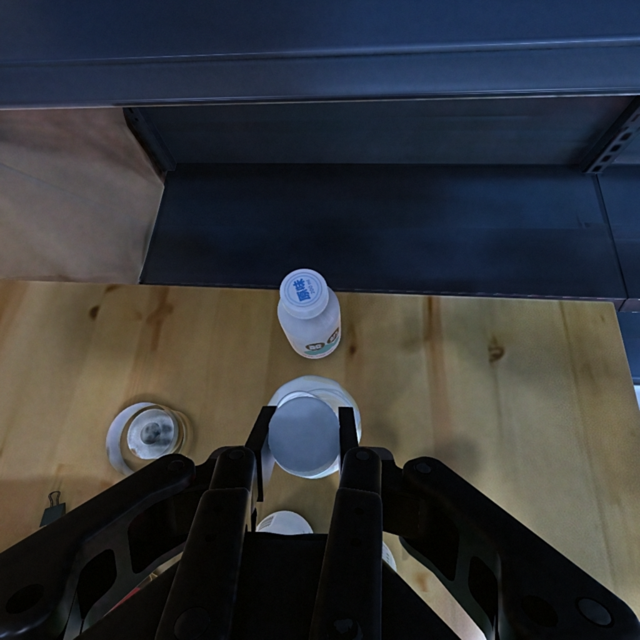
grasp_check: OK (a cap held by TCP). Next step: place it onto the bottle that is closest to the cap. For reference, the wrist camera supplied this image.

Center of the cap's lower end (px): (306, 438)
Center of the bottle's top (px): (298, 415)
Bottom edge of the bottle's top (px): (298, 442)
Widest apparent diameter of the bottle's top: 52 px
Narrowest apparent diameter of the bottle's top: 49 px
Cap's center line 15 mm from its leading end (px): (303, 431)
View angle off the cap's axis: 12 degrees
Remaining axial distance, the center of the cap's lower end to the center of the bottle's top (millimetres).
Hard to tell when looking along the axis: probably 2 to 21 mm. A side view would settle it.
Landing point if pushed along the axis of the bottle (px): (310, 439)
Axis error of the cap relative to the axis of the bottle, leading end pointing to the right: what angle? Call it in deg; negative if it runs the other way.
0
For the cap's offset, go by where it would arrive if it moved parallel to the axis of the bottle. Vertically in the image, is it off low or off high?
Low
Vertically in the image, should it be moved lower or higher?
Higher
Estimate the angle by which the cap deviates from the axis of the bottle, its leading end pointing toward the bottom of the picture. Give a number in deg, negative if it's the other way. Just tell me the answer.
9
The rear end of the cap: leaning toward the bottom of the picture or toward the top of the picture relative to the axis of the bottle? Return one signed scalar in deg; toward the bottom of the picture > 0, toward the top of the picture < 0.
-9
